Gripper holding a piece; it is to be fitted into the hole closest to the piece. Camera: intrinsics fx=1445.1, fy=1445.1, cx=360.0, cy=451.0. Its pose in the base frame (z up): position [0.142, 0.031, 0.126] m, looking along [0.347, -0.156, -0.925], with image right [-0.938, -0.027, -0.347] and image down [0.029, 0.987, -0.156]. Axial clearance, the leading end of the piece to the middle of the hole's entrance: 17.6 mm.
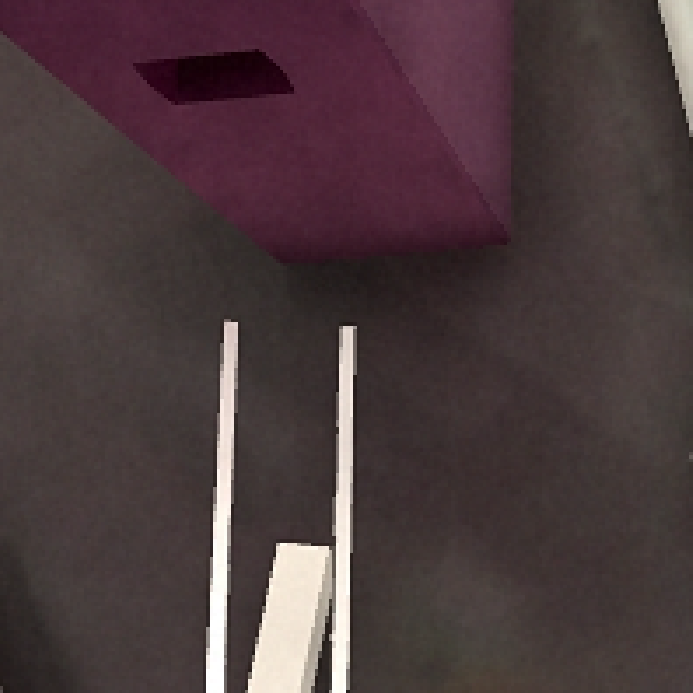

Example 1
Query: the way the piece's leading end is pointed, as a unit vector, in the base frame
[0.10, -0.97, -0.22]

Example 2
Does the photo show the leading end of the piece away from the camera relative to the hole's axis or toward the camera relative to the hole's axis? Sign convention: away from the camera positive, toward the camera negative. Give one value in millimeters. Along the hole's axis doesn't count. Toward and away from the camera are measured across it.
0.2

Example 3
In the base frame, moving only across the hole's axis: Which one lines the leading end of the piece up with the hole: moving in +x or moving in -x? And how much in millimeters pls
+x, 5.2 mm

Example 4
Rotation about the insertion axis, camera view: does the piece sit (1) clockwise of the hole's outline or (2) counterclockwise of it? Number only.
1

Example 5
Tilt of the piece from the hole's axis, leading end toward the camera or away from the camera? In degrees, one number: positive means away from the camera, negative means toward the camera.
14

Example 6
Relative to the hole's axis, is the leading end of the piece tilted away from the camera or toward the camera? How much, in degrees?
away, 14°

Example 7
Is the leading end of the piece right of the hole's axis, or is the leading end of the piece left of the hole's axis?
right

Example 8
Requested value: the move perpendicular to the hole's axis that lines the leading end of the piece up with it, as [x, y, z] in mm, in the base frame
[5.2, 0.0, 2.7]

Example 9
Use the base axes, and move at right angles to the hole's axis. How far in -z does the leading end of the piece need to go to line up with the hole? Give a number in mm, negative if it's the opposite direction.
-2.7

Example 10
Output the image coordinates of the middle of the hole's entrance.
(215, 78)

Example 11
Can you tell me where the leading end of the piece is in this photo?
(289, 327)

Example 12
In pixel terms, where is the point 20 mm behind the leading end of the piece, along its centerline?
(280, 607)

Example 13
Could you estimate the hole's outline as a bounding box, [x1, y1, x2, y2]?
[126, 49, 301, 105]

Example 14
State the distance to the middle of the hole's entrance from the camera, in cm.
10.5 cm

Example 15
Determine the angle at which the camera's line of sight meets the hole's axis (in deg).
67°

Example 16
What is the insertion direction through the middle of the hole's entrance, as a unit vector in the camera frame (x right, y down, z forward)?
[0.03, -0.99, 0.16]

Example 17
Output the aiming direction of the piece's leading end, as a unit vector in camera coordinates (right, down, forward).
[0.01, -0.92, 0.38]

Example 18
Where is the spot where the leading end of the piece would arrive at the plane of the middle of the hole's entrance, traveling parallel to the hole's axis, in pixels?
(298, 85)

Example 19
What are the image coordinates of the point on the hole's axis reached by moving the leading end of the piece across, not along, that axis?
(204, 322)

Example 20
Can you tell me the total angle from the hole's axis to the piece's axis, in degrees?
14°
